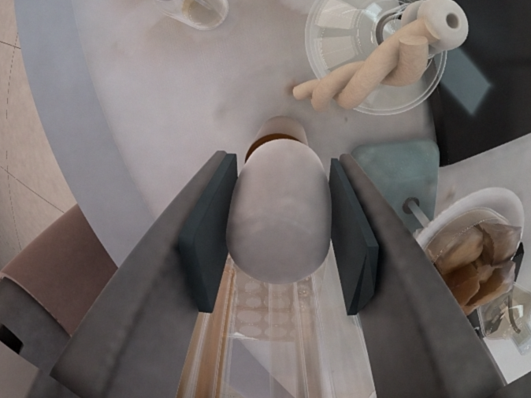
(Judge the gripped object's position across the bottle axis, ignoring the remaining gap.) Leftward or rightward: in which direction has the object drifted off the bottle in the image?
Rightward
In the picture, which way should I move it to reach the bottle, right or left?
left
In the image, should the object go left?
Yes
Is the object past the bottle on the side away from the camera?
No
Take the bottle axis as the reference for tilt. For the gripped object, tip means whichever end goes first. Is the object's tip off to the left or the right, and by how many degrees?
The right, 1.7°
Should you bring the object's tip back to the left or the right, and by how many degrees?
The left, 1.7°
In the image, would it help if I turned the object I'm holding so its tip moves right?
No
